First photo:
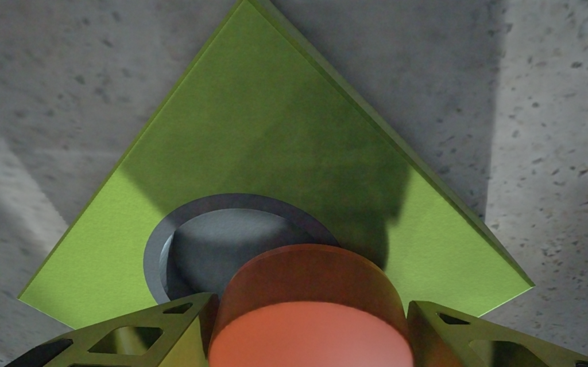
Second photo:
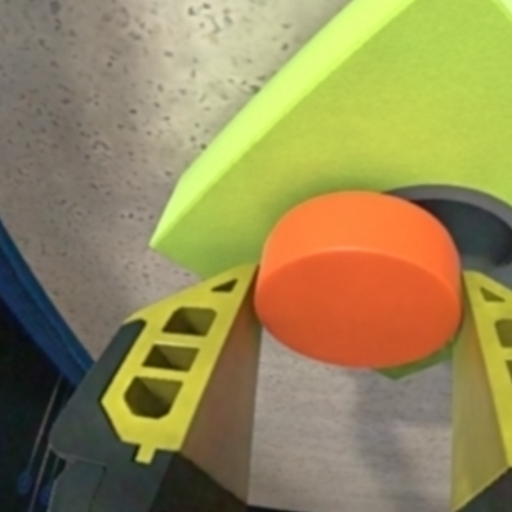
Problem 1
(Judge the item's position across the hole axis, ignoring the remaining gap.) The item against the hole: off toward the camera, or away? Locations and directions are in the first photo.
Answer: away

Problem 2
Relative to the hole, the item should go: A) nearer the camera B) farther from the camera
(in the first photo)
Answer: A

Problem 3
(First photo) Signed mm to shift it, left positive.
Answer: 19.6 mm

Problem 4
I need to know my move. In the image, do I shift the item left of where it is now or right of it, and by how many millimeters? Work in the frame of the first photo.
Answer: Left of it, 19.6 mm
